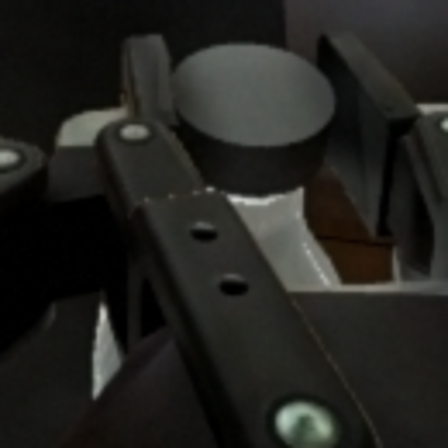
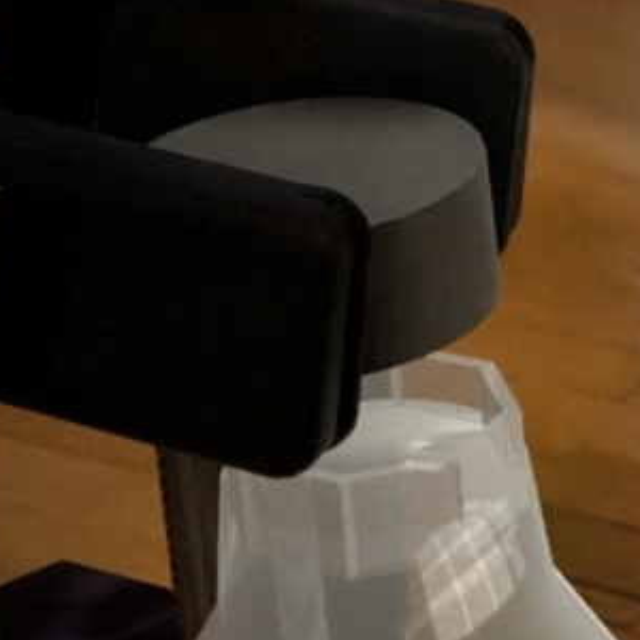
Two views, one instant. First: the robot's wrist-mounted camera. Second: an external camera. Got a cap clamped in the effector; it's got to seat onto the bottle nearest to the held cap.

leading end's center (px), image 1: (245, 141)
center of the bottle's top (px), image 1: (241, 162)
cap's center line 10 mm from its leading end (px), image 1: (250, 99)
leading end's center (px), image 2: (316, 304)
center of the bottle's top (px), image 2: (369, 410)
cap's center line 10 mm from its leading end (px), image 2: (300, 190)
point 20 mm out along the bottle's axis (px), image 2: (347, 183)
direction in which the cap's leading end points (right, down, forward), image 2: [0.06, 0.91, 0.41]
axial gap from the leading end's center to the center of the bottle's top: 8.8 mm
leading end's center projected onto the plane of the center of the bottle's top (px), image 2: (326, 401)
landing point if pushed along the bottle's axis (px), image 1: (241, 176)

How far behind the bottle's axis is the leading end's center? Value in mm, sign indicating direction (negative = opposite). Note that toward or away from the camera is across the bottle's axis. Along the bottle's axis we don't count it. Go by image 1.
-4.1

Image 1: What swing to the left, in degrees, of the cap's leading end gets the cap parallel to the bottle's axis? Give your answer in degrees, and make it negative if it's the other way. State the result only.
-1

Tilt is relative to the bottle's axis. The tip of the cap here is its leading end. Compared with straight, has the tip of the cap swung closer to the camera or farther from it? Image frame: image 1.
farther

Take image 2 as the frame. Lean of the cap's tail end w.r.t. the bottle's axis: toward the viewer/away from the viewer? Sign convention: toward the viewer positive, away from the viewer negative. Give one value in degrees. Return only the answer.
-1
